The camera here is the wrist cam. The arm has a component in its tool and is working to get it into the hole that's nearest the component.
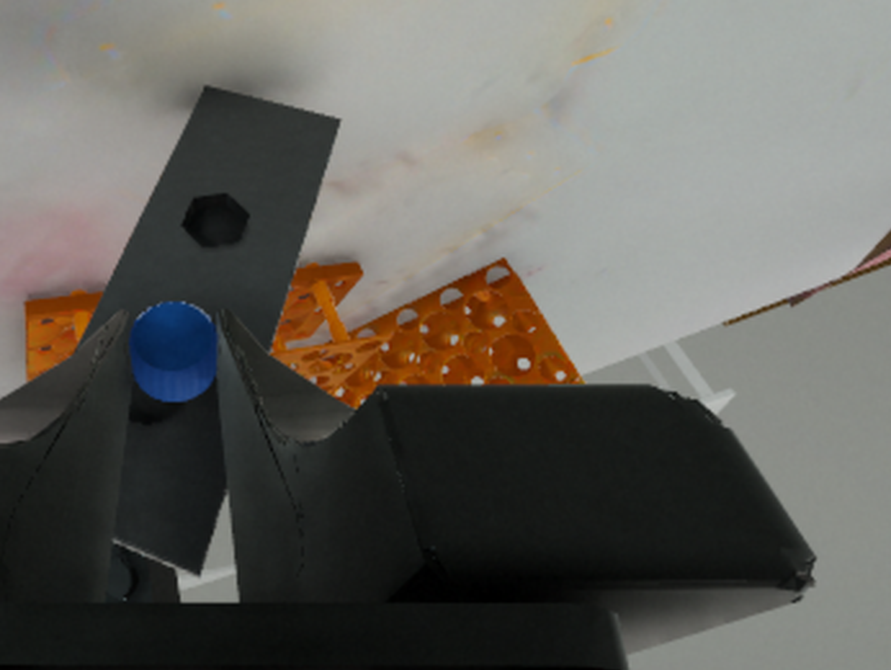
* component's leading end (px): (174, 361)
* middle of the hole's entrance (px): (149, 382)
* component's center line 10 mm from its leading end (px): (173, 340)
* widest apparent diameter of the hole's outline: 84 px
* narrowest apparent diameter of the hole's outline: 80 px
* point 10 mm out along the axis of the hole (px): (146, 370)
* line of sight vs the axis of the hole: 19°
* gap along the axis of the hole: 24.3 mm
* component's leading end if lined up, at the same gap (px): (141, 351)
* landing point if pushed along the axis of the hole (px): (178, 391)

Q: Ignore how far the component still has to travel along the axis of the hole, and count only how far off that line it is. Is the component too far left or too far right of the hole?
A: right

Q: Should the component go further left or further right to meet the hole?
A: left

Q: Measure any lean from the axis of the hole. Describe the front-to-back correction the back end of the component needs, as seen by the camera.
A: Leaning toward the camera

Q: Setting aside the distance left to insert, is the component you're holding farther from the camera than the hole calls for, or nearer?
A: Nearer

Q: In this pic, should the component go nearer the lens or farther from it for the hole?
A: Farther
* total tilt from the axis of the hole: 9°
